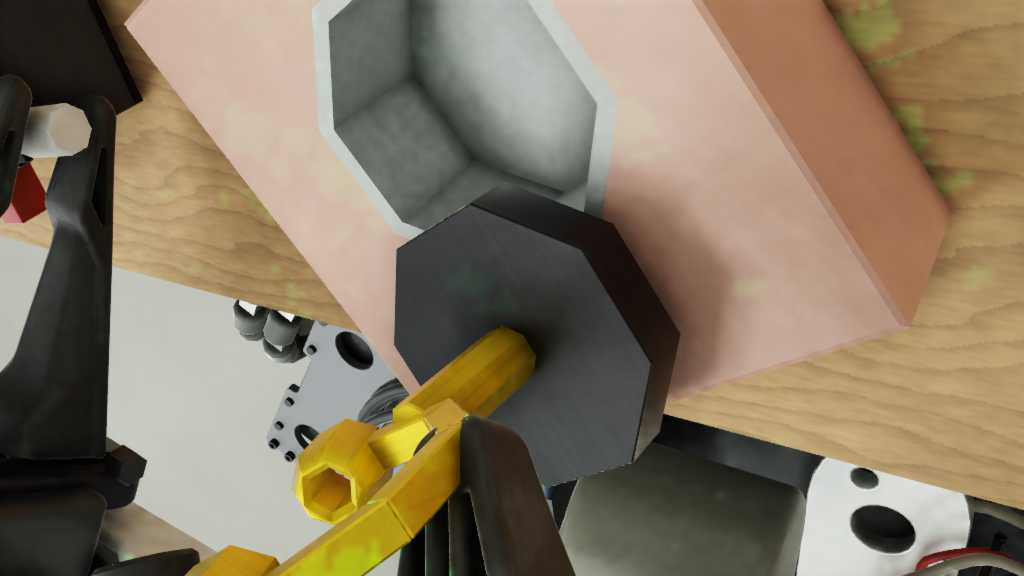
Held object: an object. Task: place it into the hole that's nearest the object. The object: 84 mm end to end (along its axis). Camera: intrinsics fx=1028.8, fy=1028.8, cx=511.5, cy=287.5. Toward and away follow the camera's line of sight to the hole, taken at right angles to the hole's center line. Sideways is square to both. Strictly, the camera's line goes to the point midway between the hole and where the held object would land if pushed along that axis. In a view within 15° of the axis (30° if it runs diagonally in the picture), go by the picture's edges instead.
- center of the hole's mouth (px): [454, 118]
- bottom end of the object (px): [544, 324]
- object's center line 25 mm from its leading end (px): [453, 402]
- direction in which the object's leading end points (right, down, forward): [0.55, -0.42, 0.72]
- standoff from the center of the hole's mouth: 6.6 mm
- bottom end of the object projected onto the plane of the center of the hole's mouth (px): [562, 302]
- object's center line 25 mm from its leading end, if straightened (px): [466, 419]

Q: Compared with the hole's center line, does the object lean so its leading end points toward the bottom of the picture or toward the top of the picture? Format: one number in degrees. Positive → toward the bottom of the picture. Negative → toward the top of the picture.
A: 7
